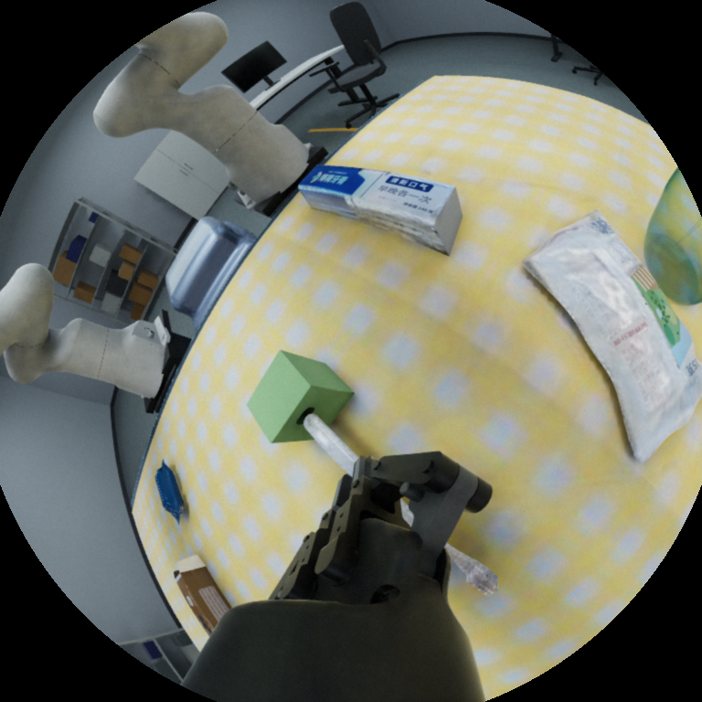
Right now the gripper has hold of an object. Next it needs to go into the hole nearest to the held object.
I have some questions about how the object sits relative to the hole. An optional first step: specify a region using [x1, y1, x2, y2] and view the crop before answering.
[250, 390, 350, 490]
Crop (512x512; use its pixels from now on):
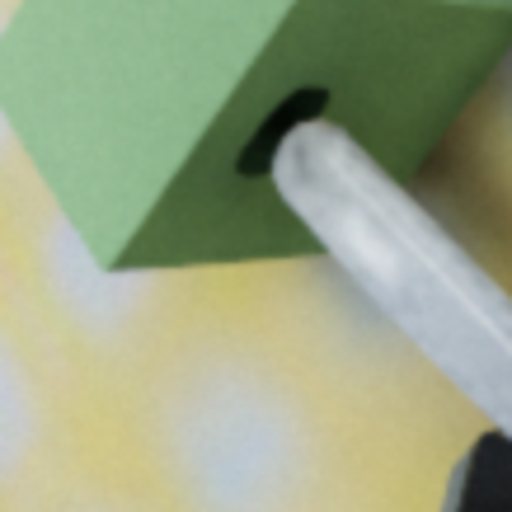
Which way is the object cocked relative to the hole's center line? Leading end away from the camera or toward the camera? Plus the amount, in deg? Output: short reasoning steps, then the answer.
Leading end at (288,135)
30 mm back along its center line: (413,275)
If it were straight, that would be at (405,276)
The difference has a component of 4.3 px away from the camera
At about 2.42 px/mm, that's 4.3 / 2.42 = 1.8 mm
Its back end leans asin(1.8 / 30) = 3° that way, so its leading end points toward the camera
=> 3° toward
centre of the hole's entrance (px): (282,132)
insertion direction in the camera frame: [-0.64, -0.56, 0.53]
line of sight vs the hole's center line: 61°
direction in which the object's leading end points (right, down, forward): [-0.67, -0.57, 0.47]
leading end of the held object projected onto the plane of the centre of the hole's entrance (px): (285,130)
